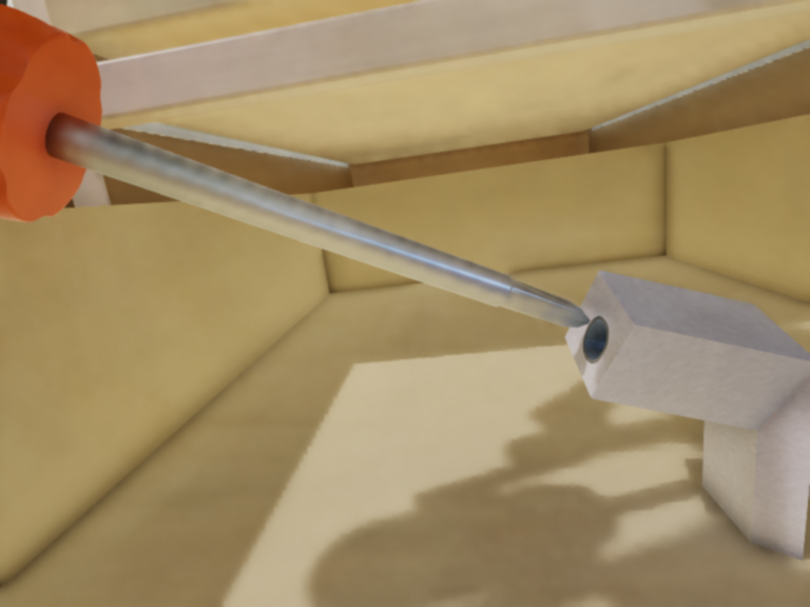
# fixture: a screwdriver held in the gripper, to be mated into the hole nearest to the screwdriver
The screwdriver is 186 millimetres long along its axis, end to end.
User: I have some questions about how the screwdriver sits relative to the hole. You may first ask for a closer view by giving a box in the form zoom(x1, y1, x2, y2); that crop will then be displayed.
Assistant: zoom(400, 220, 610, 430)
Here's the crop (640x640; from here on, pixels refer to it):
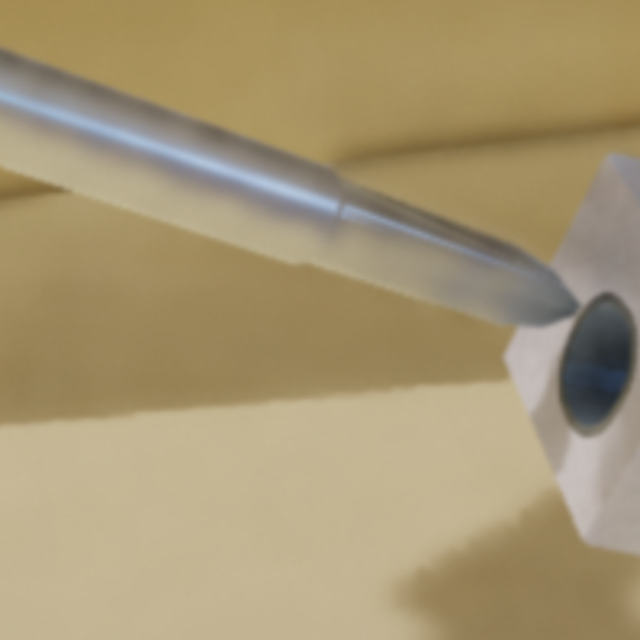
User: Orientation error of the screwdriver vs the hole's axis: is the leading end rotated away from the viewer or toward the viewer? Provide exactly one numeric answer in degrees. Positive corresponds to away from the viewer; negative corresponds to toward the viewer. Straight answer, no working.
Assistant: 12
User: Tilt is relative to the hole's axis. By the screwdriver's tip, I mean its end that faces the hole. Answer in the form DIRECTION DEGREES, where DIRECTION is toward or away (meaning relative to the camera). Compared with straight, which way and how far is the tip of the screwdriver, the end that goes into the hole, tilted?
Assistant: away 12
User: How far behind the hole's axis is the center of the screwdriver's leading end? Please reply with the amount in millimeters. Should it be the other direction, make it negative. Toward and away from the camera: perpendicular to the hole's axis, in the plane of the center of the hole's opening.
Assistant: 2.0
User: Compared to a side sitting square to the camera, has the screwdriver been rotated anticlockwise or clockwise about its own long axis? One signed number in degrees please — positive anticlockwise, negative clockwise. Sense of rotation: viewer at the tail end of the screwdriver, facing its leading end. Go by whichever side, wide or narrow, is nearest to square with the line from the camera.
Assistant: -23
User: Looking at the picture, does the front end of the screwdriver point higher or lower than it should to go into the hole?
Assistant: lower
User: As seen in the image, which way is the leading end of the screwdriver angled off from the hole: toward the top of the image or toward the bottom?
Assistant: bottom
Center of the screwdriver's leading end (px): (575, 307)
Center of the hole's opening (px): (596, 364)
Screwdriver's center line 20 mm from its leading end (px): (333, 222)
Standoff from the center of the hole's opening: 1.3 mm
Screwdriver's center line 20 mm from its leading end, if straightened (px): (300, 250)
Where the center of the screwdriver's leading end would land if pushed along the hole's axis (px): (592, 311)
